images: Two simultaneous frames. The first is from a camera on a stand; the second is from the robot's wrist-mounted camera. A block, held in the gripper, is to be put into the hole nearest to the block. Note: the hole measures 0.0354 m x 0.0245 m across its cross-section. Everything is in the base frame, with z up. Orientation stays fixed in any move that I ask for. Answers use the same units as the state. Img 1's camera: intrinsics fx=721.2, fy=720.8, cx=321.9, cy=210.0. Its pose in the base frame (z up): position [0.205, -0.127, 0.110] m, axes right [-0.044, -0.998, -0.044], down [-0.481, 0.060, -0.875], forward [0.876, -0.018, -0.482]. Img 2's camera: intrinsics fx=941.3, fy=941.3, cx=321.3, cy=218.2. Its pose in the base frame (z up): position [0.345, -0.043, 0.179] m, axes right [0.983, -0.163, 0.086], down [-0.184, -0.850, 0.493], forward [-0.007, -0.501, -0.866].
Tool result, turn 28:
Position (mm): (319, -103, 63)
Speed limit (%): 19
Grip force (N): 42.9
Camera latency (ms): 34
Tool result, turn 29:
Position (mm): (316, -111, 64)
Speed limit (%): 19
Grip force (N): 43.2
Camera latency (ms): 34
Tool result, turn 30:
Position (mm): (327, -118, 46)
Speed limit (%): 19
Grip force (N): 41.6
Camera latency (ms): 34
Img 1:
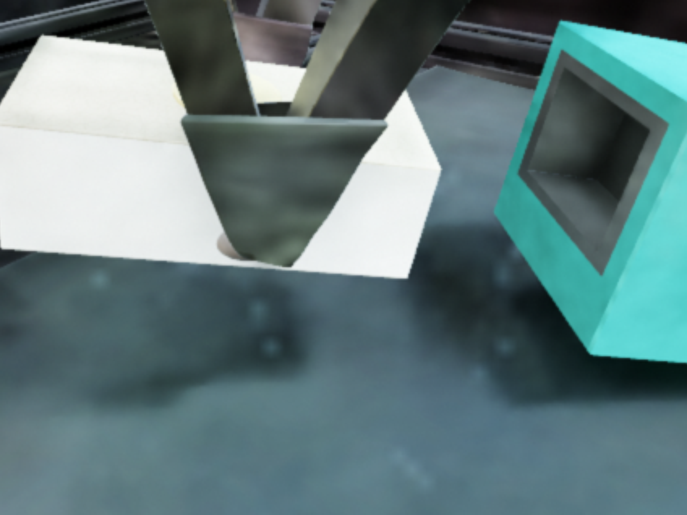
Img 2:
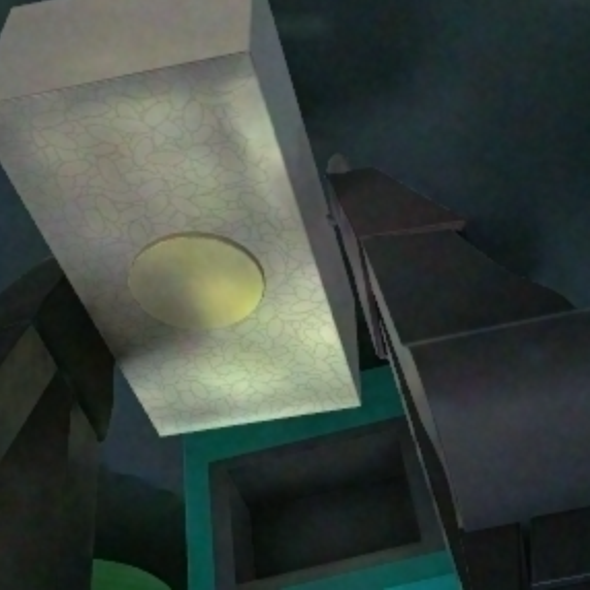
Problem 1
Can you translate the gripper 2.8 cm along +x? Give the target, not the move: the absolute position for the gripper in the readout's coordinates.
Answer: (355, -118, 46)

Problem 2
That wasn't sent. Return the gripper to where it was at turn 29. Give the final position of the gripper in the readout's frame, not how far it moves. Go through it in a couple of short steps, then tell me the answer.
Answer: Now at (327, -118, 46)
Move by (-11, 7, 18)
x: 327 - 11 = 316
y: -118 + 7 = -111
z: 46 + 18 = 64
Final answer: (316, -111, 64)

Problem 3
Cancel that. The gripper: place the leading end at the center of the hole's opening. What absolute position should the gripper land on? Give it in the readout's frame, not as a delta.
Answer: (331, -153, 46)
